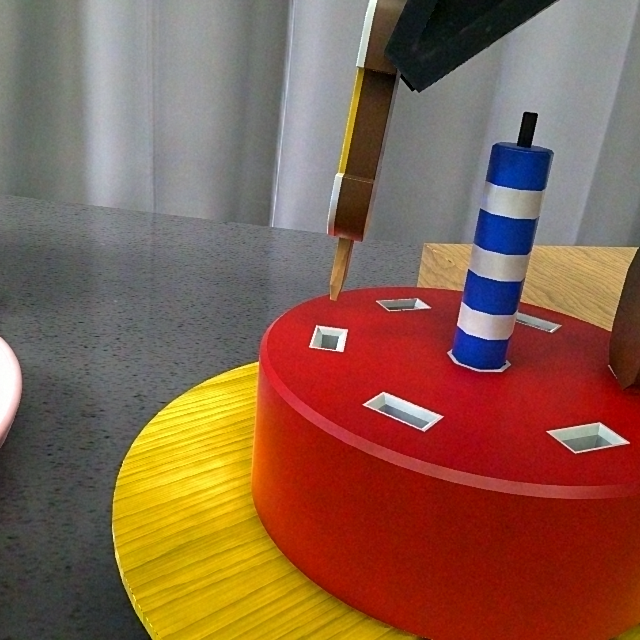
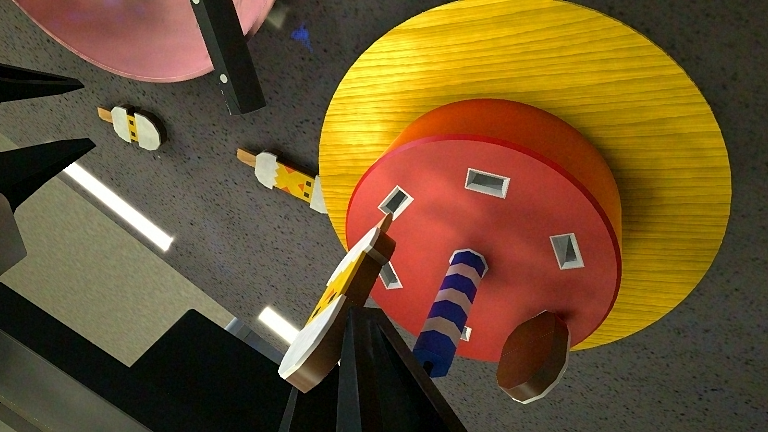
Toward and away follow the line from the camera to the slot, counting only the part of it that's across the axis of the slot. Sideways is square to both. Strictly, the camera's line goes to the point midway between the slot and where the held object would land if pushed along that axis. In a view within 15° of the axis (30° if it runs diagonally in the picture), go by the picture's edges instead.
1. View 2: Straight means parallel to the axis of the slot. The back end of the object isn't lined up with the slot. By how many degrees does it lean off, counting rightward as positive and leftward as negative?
+5°
